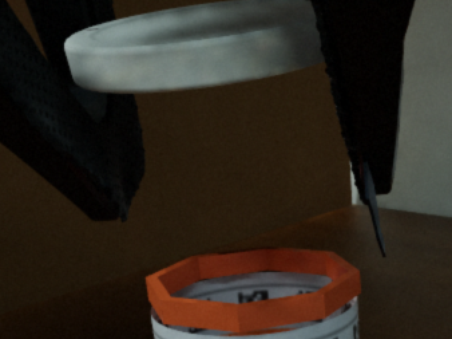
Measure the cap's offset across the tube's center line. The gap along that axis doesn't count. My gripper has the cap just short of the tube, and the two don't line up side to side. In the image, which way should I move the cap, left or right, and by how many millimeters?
Right, 2 mm
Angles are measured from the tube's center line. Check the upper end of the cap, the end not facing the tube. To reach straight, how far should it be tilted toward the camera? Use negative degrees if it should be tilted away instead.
-5°
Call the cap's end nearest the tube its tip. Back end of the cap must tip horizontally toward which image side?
Right
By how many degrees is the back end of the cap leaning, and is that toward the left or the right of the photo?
6°, toward the left.
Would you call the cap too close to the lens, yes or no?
Yes
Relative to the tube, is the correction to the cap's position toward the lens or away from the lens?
Away from the lens
